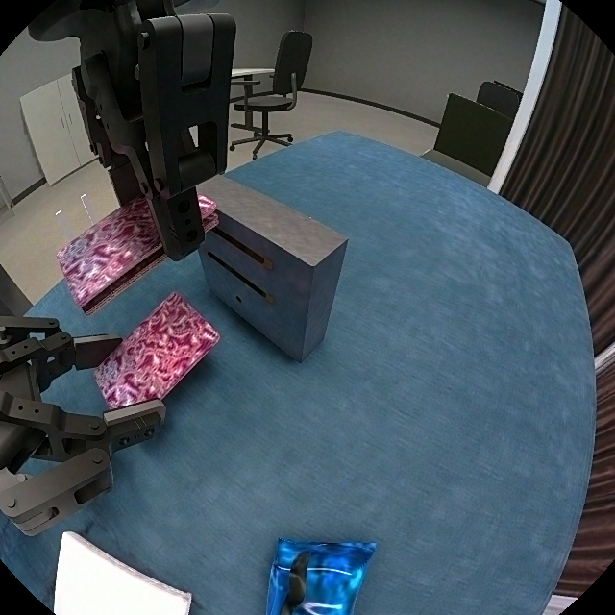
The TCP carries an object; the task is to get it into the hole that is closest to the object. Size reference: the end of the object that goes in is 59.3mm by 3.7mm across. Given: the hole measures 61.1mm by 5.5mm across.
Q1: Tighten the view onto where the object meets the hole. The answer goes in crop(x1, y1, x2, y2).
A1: crop(40, 200, 290, 450)
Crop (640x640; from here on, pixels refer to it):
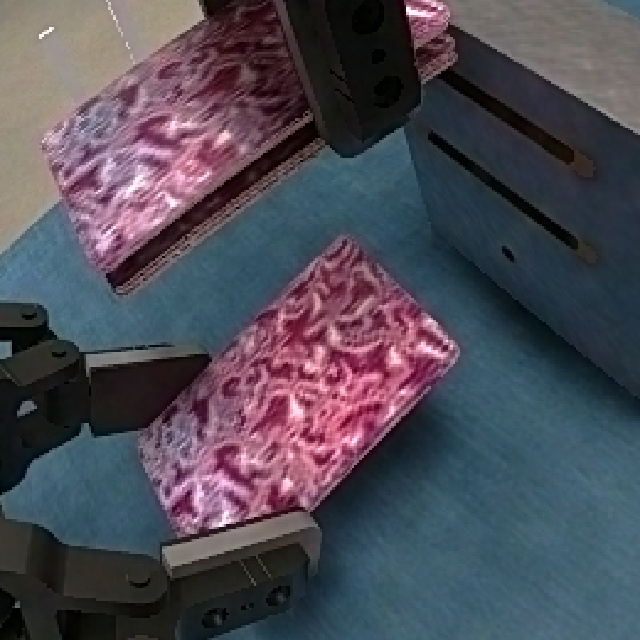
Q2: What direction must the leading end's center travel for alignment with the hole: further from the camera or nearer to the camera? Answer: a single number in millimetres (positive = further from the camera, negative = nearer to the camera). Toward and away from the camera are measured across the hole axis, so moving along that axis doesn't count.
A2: -8
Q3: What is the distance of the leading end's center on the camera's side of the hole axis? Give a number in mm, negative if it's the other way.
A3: -8
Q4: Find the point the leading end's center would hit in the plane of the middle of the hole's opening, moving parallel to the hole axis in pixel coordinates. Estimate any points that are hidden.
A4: [498, 208]
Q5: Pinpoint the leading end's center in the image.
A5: [399, 285]
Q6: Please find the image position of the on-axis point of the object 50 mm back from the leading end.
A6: [259, 420]
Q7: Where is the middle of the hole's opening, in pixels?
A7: [495, 185]
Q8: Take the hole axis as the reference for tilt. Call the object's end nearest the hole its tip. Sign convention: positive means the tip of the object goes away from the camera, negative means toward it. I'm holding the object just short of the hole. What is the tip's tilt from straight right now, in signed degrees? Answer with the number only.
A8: -9
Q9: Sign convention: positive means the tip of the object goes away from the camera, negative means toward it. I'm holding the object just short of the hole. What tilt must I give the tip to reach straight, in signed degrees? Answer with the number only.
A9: 9
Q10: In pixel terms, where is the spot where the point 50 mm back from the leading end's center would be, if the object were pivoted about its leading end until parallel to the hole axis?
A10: [246, 412]
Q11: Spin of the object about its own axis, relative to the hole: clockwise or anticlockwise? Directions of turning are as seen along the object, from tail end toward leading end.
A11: anticlockwise
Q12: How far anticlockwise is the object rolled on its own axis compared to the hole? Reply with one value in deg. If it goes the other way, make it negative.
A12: +5
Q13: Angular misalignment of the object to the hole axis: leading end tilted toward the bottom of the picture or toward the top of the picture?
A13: up
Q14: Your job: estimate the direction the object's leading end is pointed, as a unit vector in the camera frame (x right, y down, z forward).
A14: [0.66, -0.67, 0.35]
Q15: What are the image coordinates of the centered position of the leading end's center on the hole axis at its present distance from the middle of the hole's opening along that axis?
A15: [391, 263]
